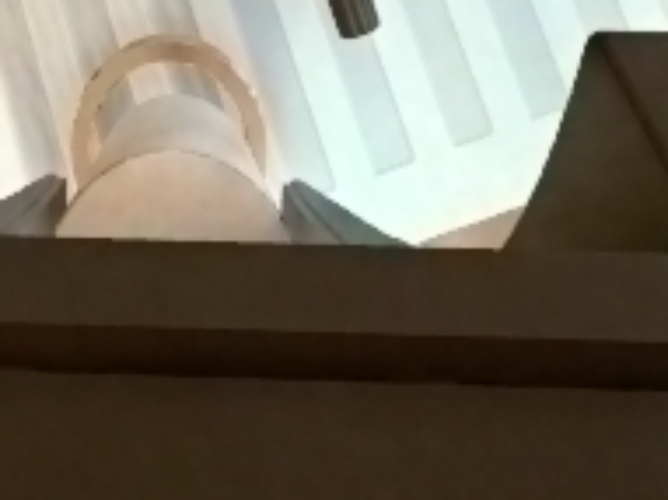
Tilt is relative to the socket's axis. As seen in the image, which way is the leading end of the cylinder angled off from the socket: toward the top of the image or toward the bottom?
bottom
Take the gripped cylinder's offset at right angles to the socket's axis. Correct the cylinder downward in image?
No
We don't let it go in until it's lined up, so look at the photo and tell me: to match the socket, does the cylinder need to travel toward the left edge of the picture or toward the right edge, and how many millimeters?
Toward the left edge, 1.6 mm
